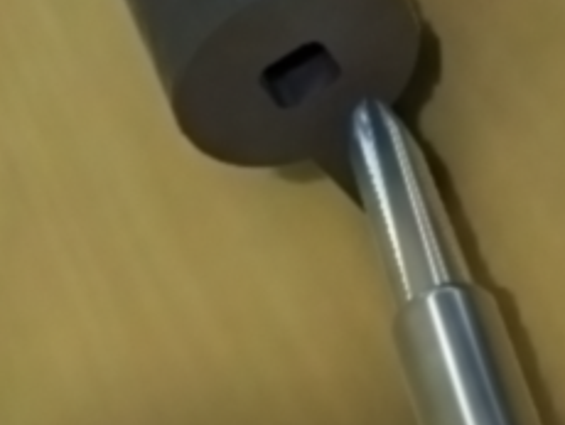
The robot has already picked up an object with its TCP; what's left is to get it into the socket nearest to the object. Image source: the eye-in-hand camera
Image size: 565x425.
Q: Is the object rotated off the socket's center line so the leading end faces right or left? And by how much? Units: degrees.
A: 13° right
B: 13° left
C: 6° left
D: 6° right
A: D

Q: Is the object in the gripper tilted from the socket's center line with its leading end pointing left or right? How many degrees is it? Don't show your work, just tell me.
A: Right, 6°

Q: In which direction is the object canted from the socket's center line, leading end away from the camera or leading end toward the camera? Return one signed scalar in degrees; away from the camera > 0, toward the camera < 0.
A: 2

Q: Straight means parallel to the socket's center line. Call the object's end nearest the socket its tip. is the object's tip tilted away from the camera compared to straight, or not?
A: yes

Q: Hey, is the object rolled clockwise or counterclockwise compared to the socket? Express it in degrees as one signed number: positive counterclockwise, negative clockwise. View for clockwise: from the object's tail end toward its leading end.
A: 4

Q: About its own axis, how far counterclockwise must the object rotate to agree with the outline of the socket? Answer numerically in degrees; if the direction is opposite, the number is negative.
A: -4

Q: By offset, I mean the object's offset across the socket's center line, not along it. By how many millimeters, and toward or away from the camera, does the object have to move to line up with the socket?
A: 3.0 mm toward the camera.

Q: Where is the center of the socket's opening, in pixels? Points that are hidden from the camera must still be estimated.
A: (300, 75)

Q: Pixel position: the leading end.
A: (366, 98)

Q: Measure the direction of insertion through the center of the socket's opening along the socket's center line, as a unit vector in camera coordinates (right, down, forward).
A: [-0.38, -0.62, 0.68]

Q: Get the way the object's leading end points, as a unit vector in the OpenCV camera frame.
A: [-0.27, -0.65, 0.71]

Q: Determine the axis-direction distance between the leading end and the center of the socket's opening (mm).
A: 2.6 mm

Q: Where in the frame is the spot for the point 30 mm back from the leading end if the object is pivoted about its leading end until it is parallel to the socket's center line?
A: (523, 401)

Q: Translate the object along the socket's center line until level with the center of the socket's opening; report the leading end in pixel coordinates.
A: (354, 76)
